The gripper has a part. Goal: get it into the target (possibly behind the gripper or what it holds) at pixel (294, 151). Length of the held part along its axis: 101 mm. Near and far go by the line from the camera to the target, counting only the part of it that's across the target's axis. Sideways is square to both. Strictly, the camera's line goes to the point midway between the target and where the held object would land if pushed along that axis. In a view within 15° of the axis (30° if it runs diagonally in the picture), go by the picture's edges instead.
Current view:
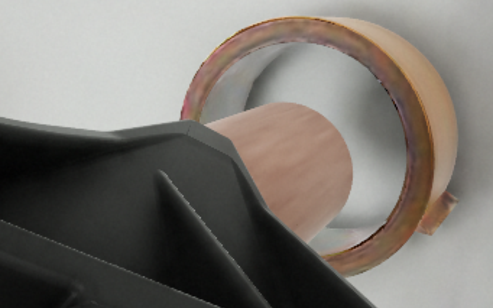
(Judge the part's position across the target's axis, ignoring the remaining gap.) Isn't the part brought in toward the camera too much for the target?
Yes
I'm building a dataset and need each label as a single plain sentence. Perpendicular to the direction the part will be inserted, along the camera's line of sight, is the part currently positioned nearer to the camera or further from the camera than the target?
It is positioned nearer to the camera.
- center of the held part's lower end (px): (286, 167)
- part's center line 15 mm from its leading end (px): (268, 177)
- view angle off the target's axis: 23.1°
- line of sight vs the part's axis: 24.0°
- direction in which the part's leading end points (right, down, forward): [0.53, -0.14, 0.84]
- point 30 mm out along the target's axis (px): (259, 167)
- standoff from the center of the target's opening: 21.0 mm
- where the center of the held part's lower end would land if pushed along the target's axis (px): (308, 156)
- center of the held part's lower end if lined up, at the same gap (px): (270, 162)
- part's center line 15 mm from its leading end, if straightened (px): (268, 176)
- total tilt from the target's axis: 1.4°
